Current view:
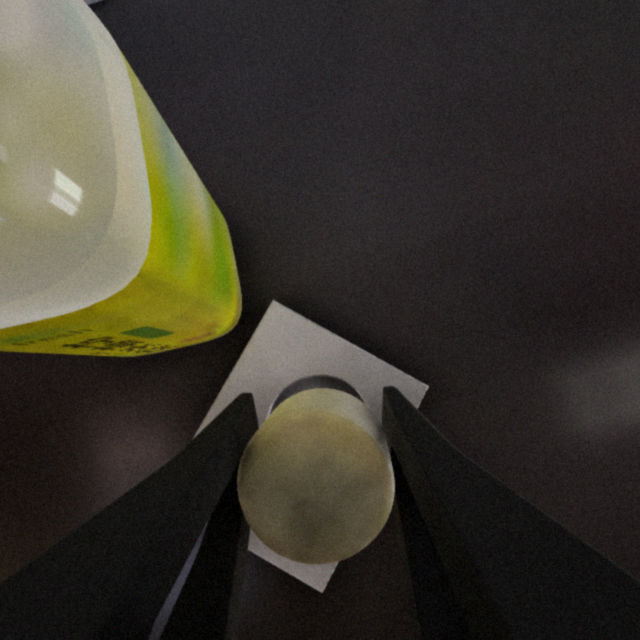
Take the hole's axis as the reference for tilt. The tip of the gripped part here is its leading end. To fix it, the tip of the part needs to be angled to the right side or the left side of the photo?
It needs to be angled to the left side.
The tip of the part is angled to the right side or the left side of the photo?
It is angled to the right side.
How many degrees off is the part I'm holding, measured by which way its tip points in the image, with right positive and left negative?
6°
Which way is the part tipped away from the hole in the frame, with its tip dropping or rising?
rising
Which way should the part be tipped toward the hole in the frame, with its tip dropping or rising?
dropping
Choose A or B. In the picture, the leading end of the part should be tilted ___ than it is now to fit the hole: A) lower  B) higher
A
